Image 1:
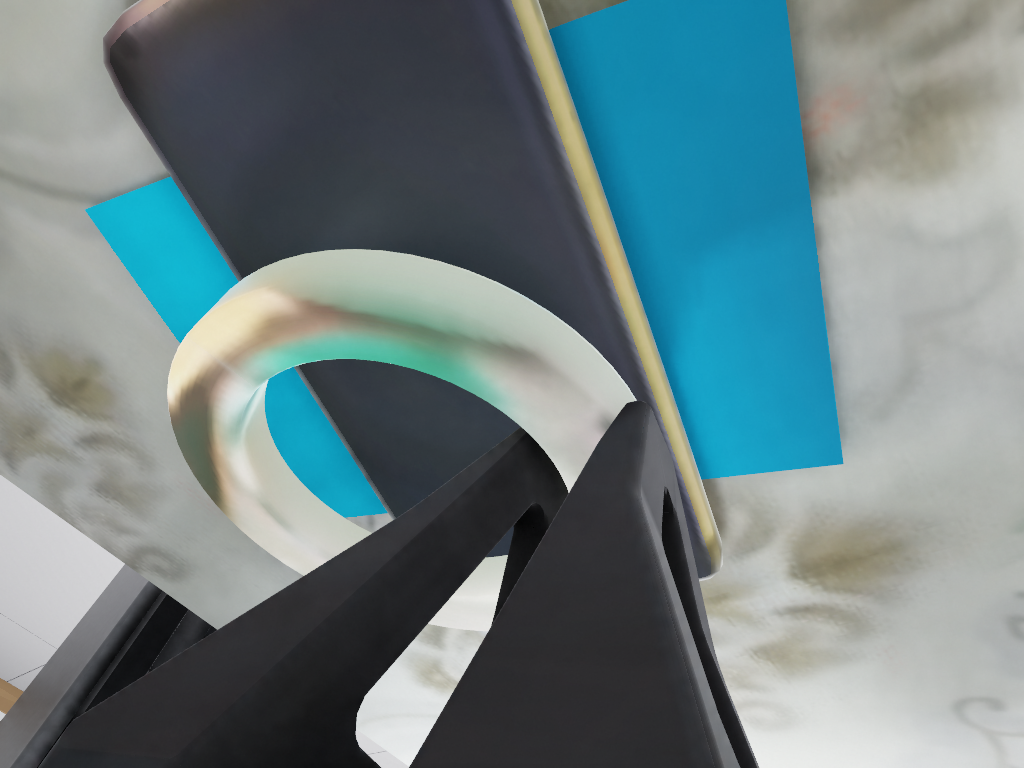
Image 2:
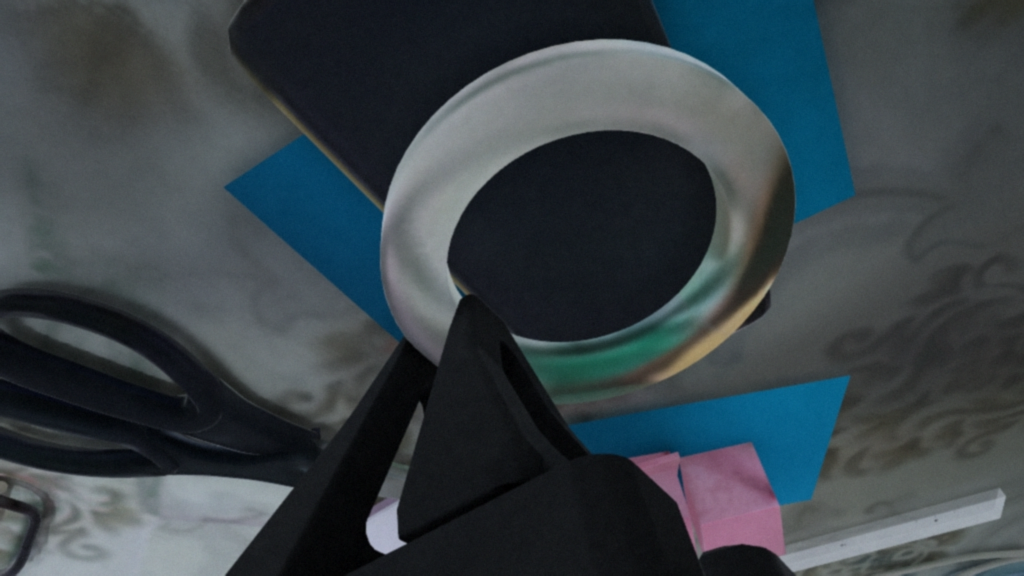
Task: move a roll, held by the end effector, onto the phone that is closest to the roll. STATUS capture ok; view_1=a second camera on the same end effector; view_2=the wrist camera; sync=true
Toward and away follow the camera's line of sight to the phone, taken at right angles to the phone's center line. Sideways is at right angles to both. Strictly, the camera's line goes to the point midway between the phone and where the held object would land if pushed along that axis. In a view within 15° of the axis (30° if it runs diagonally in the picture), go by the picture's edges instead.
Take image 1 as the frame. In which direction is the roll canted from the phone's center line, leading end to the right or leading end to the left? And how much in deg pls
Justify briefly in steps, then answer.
Leading end at (418, 458)
10 mm back along its center line: (401, 497)
If it were straight, that would be at (402, 495)
The difference has a component of 0.4 px to the left
At about 5.41 px/mm, that's 0.4 / 5.41 = 0.1 mm
Its back end leans asin(0.1 / 10) = 1° that way, so its leading end points to the right
So: Right, 1°
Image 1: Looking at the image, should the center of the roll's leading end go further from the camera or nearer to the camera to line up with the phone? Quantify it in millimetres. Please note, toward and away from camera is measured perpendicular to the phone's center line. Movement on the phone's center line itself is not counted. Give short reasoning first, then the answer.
Image 1: leading end at (418, 458), phone at (451, 360)
Image 2: leading end at (582, 242), phone at (567, 207)
Let g be the gap along the axis, d the offset away from image 1's camera, and s the offset to the right in image 1
s ≈ 2.1 mm
In image 1 it looks 20.1 mm out along the axis: 0.63 g + 0.77 d - 0.01 s = 20.1
In image 2 it looks 8.9 mm out along the axis: 0.6 g - 0.7 d - 0.38 s = 8.9
Solving: g = 23.9 mm, d = 6.6 mm
So: Nearer, 6.6 mm
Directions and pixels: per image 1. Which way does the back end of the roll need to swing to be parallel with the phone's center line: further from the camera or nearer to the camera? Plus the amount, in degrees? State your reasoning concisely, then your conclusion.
If it were straight, the roll would be seen about 48° from end-on
It's seen about 52° from end-on
Its back end leans 52 - 48 = 4° further from the camera, so its leading end points nearer to the camera
So: Nearer, 4°
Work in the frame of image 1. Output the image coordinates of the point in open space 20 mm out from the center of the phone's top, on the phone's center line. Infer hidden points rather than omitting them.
(424, 419)
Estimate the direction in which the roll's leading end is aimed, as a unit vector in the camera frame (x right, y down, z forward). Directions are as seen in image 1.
[0.23, -0.65, 0.72]
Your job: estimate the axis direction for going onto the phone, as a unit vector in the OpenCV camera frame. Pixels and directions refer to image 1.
[0.20, -0.60, 0.77]
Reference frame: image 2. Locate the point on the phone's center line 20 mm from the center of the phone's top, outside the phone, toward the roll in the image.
(580, 254)
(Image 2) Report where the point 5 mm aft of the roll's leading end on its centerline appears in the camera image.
(586, 254)
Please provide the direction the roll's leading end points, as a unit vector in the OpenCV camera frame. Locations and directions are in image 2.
[-0.12, -0.62, 0.78]
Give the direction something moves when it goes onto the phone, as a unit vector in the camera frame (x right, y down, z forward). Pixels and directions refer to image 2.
[-0.10, -0.68, 0.73]
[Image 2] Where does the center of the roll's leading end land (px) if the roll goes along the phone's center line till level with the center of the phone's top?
(566, 186)
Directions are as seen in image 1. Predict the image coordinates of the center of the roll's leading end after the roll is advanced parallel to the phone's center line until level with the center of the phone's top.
(451, 385)
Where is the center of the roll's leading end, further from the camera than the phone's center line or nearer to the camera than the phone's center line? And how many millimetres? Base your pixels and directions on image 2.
Nearer, 6.8 mm
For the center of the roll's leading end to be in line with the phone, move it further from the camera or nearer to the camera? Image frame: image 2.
Further
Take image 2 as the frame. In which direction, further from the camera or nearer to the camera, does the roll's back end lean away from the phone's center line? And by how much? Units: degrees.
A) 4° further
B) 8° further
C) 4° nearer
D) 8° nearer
C
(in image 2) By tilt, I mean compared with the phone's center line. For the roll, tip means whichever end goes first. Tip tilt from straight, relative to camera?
4° away from the camera.
